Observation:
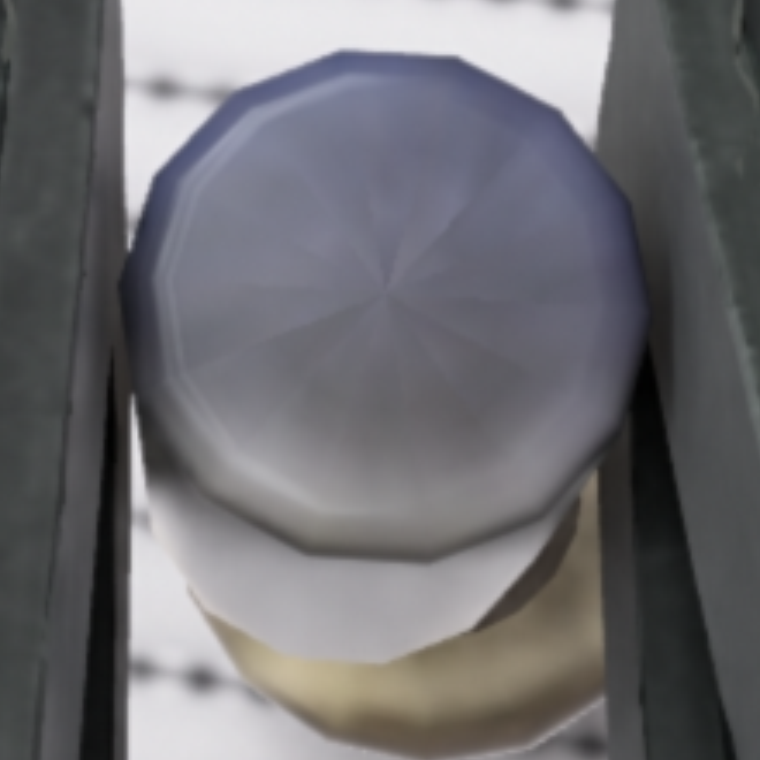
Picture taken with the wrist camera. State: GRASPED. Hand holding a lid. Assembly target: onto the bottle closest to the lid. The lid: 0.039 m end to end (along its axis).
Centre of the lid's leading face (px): [347, 458]
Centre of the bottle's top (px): [427, 480]
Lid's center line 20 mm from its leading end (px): [363, 388]
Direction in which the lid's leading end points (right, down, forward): [0.07, 0.28, 0.96]
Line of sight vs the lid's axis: 6°
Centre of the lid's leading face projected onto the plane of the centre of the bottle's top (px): [350, 460]
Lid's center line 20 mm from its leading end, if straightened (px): [311, 438]
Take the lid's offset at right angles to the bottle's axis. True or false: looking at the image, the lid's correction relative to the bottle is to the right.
True
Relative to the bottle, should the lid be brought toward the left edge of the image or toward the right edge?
It should be brought toward the right edge.
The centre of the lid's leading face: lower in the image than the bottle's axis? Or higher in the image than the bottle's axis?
Higher
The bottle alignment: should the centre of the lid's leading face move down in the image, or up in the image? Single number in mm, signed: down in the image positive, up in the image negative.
1
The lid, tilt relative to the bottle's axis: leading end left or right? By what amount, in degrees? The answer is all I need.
5° left
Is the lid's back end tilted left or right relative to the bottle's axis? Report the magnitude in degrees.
5° right
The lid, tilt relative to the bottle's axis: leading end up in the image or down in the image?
Down
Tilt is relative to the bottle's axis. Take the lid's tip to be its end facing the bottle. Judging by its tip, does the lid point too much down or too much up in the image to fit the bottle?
down
